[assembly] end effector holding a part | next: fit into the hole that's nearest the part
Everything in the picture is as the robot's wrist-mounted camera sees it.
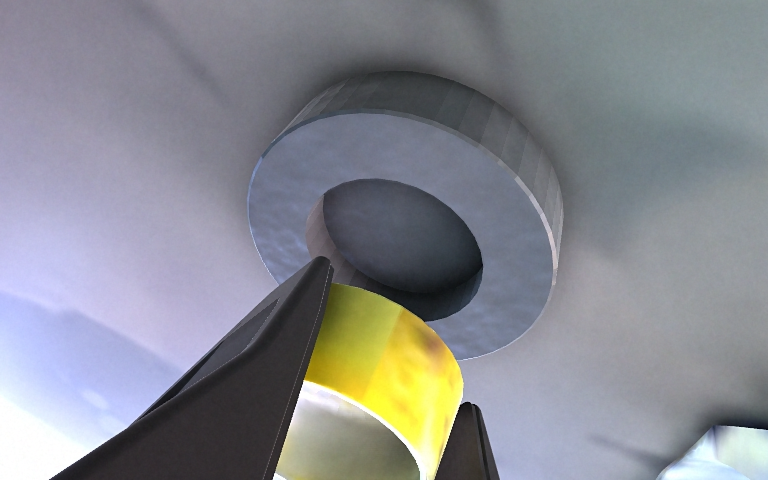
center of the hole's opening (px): (390, 257)
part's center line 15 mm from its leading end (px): (324, 431)
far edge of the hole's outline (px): (366, 311)
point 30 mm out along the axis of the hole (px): (343, 359)
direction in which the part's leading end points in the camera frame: [0.32, -0.63, 0.71]

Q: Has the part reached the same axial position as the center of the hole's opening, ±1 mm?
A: no
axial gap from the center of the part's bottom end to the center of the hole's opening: 32.1 mm
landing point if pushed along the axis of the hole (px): (407, 245)

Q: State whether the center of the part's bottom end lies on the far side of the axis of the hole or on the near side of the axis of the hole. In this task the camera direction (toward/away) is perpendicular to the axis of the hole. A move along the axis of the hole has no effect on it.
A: near side

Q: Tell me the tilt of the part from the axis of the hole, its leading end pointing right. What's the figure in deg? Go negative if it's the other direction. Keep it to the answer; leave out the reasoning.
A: 0.5

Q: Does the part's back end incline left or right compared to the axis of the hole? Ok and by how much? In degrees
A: left, 0.5°
